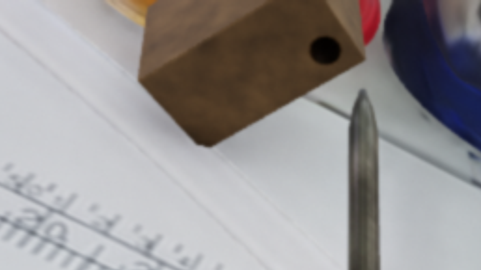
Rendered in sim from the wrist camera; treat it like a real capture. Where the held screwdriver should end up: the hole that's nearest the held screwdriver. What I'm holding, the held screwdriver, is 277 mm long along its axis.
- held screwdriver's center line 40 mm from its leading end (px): (360, 233)
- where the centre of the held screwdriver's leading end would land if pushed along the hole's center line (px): (356, 38)
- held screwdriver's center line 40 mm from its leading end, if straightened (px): (376, 209)

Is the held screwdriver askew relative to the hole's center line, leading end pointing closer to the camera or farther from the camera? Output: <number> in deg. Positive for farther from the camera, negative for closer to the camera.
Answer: -9

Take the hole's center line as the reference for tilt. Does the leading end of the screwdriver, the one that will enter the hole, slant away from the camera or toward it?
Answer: toward

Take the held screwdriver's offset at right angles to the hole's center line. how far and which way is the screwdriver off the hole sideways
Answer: 8 mm right

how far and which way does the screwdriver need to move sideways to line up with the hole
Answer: 8 mm left
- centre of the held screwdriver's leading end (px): (362, 90)

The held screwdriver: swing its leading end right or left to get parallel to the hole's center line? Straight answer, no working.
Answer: left

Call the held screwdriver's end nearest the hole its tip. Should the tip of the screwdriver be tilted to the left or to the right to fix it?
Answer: The tip should be tilted to the left.
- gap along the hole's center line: 21 mm
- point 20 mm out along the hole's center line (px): (329, 100)

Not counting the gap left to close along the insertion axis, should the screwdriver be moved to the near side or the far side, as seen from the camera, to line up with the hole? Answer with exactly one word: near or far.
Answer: far

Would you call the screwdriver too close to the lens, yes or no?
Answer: Yes
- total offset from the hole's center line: 8 mm
